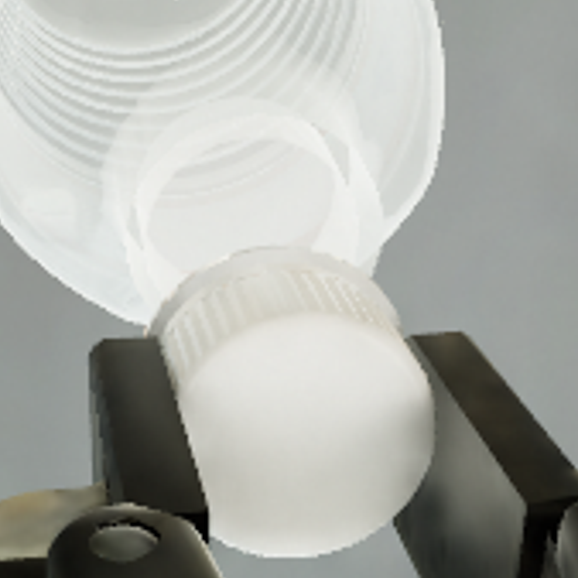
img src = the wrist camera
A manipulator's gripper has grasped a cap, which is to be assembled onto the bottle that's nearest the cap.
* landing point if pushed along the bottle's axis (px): (257, 331)
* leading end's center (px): (268, 370)
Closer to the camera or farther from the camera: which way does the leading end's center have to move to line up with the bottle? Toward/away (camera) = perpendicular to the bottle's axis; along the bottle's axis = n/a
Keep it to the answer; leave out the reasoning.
closer
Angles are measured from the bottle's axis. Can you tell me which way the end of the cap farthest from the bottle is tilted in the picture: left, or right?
Right
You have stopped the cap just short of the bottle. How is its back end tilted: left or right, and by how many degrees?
Right, 4°
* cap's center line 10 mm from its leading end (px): (288, 413)
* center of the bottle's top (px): (250, 239)
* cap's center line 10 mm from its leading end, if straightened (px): (282, 417)
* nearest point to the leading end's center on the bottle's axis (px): (262, 275)
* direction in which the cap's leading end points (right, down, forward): [-0.04, -0.40, 0.91]
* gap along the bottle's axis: 9.3 mm
